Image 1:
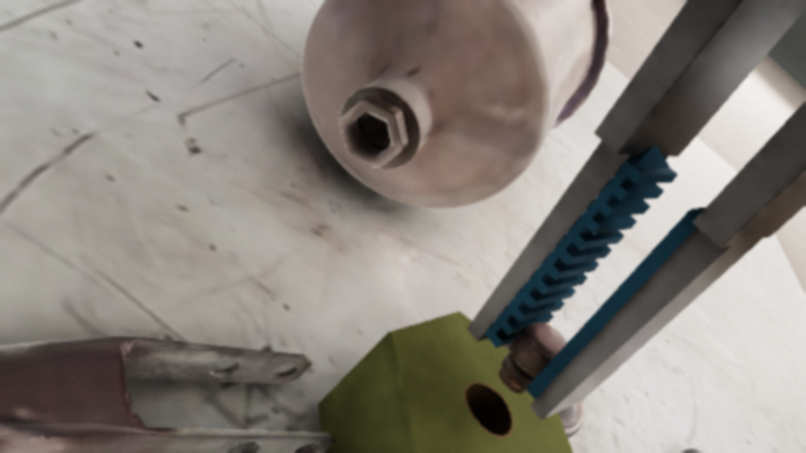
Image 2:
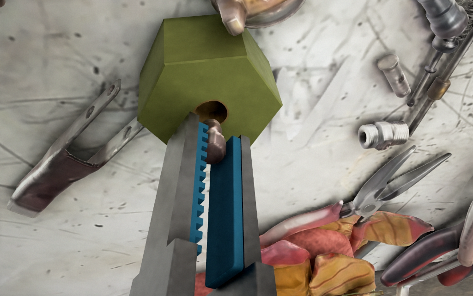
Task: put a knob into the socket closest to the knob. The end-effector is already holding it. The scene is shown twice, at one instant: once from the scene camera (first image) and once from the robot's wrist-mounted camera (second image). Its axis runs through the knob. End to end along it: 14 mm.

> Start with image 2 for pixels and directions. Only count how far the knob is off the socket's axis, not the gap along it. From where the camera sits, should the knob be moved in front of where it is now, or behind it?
behind
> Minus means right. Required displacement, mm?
-0.7 mm
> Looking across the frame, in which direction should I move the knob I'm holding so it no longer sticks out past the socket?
To the right.
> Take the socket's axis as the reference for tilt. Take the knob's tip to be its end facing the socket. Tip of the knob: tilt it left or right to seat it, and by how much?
Left by 7°
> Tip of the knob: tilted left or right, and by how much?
Right by 7°
